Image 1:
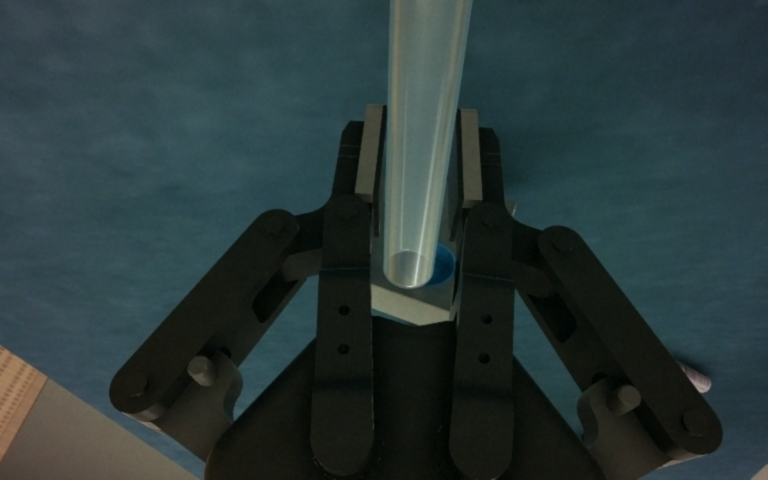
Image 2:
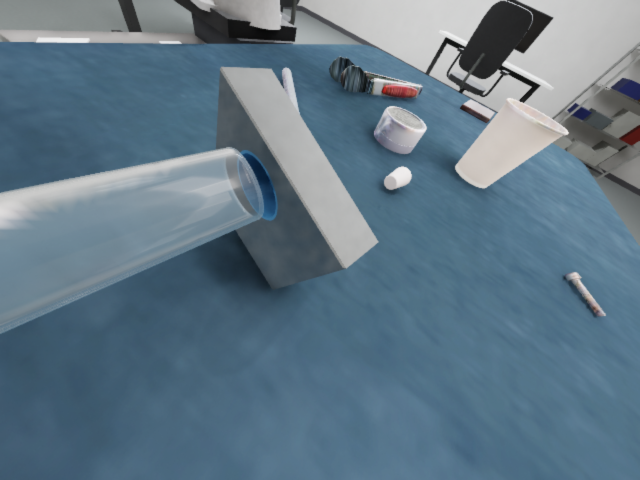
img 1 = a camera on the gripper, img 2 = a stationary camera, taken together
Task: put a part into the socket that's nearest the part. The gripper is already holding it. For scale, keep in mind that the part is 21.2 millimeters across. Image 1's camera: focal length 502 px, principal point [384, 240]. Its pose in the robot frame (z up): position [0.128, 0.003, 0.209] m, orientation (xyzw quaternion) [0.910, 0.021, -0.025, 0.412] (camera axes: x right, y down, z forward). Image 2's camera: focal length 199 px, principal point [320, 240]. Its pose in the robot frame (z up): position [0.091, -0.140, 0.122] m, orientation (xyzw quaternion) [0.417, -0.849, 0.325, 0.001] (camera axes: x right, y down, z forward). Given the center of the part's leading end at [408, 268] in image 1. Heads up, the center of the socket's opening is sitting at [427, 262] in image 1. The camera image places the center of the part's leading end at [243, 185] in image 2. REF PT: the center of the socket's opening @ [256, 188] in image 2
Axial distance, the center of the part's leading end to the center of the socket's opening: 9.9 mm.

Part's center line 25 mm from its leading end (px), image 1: [411, 228]
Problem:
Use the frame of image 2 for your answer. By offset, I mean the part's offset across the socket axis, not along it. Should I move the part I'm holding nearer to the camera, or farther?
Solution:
I should move it farther.
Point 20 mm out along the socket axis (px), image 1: [430, 232]
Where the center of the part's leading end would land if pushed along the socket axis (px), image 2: [272, 176]
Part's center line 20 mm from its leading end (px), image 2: [166, 210]
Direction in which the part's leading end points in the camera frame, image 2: [0.71, -0.45, 0.55]
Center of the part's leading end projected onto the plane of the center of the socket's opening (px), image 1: [407, 283]
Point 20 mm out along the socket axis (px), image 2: [201, 206]
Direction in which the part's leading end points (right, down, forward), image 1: [-0.02, 0.66, 0.75]
